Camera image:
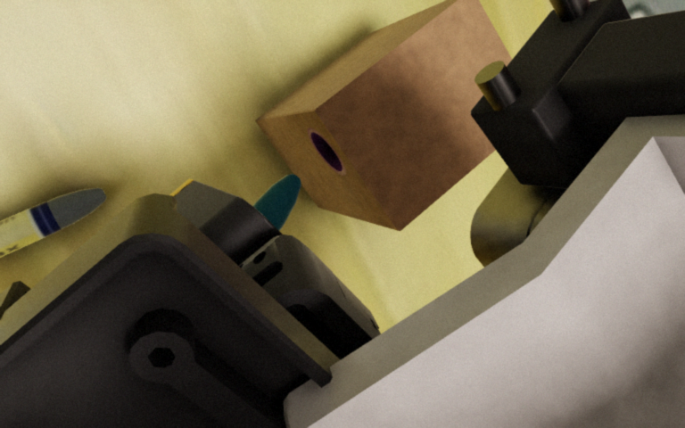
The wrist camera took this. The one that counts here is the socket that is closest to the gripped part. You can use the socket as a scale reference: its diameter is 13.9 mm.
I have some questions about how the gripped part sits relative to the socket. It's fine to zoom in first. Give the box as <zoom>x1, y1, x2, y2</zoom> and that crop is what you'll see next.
<zoom>220, 110, 360, 250</zoom>
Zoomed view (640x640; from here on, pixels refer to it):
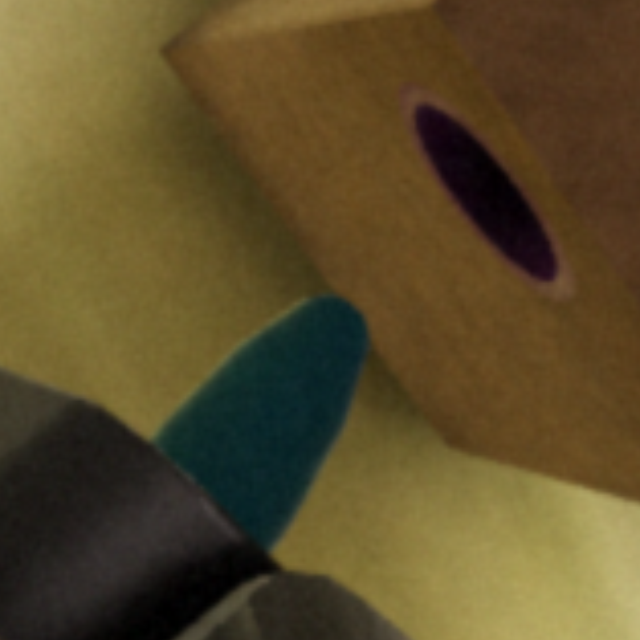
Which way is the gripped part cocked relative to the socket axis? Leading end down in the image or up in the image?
up
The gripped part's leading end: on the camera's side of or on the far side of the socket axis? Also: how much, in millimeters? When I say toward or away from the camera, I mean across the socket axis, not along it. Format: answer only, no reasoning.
0.1 mm to the camera's side
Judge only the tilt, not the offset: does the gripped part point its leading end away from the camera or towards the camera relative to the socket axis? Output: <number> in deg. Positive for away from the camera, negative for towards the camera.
13
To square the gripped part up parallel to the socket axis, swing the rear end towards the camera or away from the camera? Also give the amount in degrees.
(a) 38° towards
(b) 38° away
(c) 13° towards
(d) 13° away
d
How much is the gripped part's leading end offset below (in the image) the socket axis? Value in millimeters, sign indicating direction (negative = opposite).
0.4
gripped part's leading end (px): (345, 311)
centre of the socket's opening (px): (485, 193)
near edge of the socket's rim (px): (508, 175)
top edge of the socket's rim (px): (416, 105)
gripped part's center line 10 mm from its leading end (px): (255, 433)
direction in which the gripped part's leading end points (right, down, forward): [0.52, -0.77, 0.38]
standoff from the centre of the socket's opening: 11.8 mm
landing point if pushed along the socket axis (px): (489, 197)
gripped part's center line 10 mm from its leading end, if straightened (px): (219, 410)
